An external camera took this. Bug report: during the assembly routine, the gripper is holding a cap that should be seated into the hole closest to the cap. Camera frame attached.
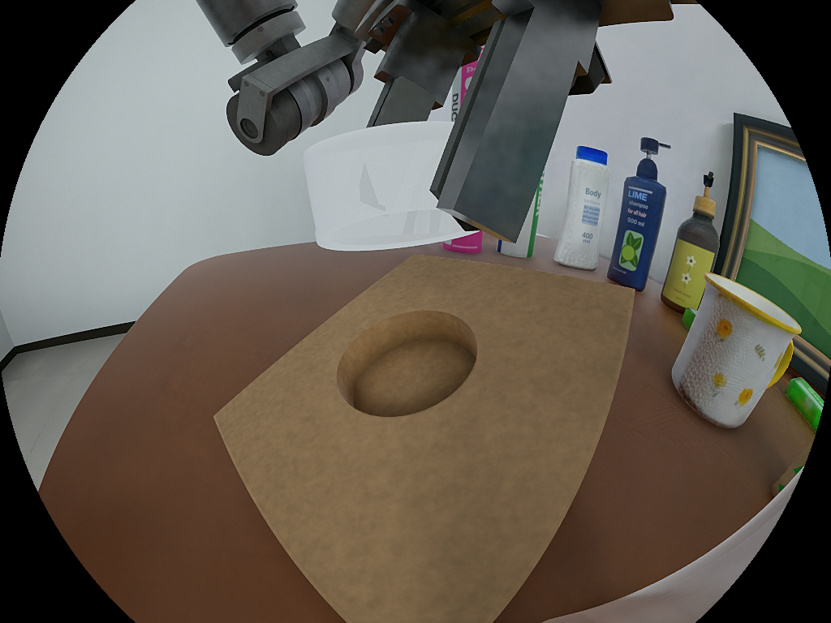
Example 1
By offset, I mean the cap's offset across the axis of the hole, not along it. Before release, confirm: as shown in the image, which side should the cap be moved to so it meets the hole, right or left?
Left
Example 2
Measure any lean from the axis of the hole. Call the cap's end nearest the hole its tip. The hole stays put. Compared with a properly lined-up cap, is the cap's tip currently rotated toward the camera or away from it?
The tip is rotated 4° toward the camera.
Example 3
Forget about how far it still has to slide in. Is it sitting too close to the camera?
No
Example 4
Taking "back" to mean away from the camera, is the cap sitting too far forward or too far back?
too far back
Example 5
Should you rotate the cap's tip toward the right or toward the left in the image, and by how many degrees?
Toward the right, 10°
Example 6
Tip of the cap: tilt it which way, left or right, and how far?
10° to the right
